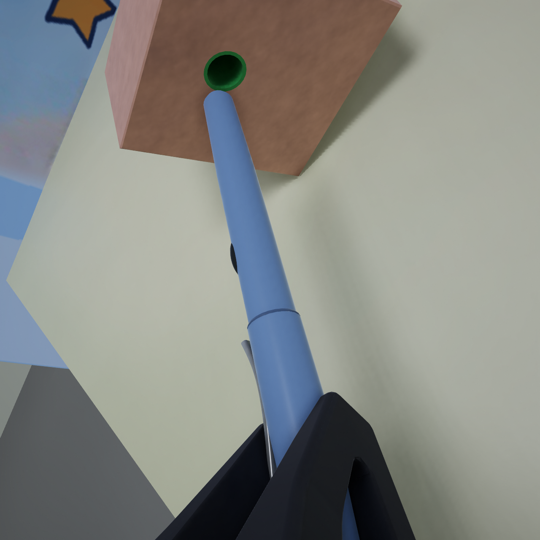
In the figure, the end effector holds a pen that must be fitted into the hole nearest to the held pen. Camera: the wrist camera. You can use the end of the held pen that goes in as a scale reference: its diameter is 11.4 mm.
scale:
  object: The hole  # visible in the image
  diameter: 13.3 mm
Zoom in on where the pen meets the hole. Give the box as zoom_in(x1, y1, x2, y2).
zoom_in(130, 10, 290, 170)
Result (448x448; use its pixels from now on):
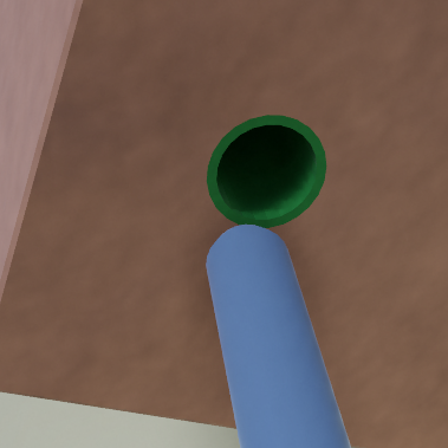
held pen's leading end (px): x=245, y=251
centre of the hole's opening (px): x=267, y=173
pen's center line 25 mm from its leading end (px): x=281, y=397
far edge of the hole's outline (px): x=283, y=215
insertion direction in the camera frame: [-0.30, -0.78, 0.55]
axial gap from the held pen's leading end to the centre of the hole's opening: 0.019 m
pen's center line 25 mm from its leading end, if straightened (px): x=299, y=386
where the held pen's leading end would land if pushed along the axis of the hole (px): x=210, y=164
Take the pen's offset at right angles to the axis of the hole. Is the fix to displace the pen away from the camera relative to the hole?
Yes
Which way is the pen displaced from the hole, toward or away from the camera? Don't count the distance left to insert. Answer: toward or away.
toward
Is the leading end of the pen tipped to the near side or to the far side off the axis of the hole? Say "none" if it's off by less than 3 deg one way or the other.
none
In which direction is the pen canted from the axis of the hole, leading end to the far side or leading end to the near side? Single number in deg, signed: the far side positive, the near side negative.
-1
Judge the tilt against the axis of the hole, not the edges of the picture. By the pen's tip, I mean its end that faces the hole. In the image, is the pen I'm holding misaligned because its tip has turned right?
Yes
